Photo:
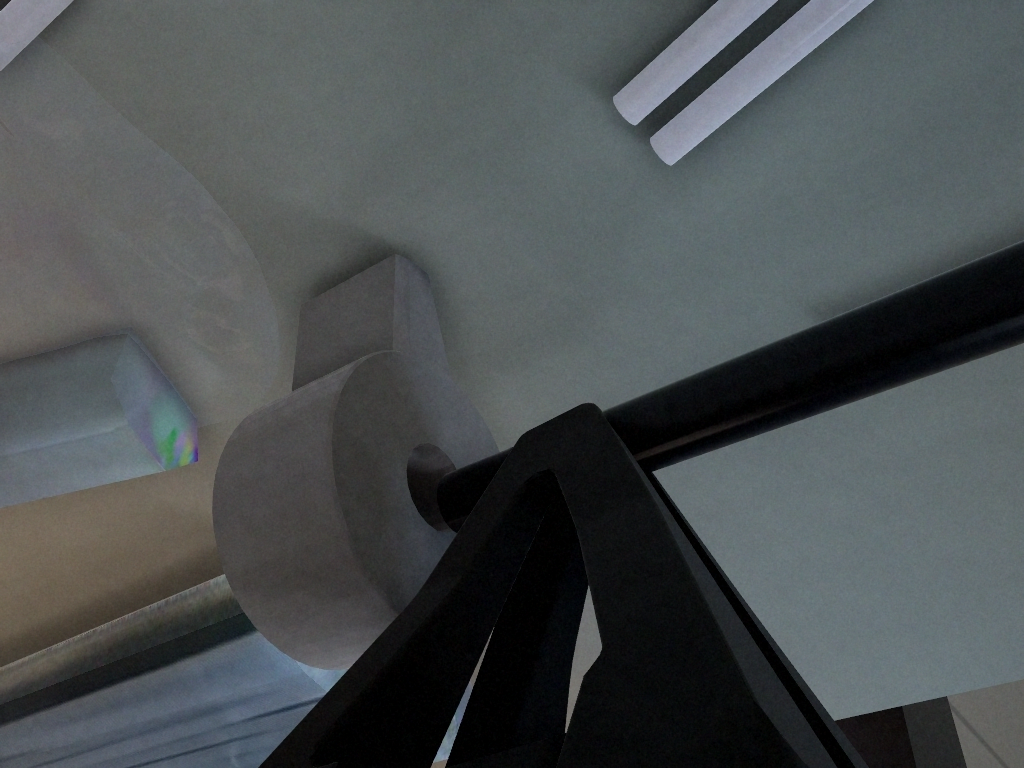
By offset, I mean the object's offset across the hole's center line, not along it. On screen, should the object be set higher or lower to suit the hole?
higher
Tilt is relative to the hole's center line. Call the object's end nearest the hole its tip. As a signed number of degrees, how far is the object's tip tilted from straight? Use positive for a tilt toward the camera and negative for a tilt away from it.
-4.3°
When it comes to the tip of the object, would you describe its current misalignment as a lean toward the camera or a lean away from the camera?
Away
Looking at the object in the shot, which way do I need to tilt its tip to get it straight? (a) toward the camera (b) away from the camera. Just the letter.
a
